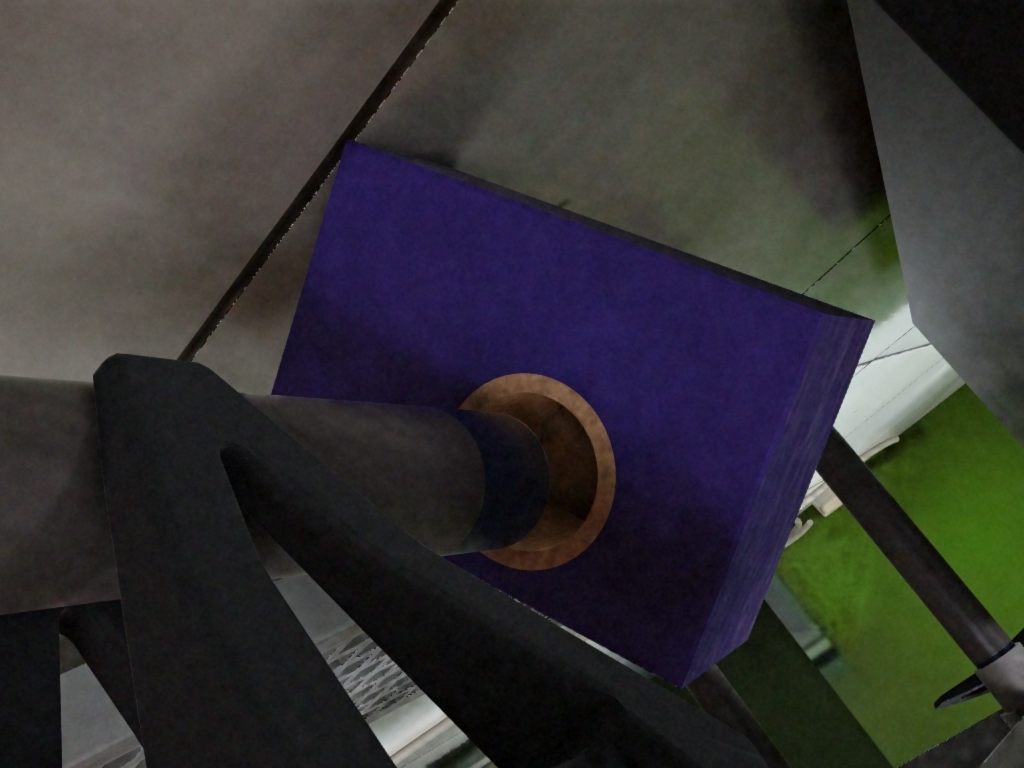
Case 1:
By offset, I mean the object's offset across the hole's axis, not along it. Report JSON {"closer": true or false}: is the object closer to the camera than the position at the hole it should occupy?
{"closer": false}
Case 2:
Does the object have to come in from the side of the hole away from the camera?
Yes
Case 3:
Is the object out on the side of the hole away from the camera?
Yes
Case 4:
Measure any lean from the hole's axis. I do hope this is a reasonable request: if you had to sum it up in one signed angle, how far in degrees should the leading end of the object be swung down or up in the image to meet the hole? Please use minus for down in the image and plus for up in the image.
+5°
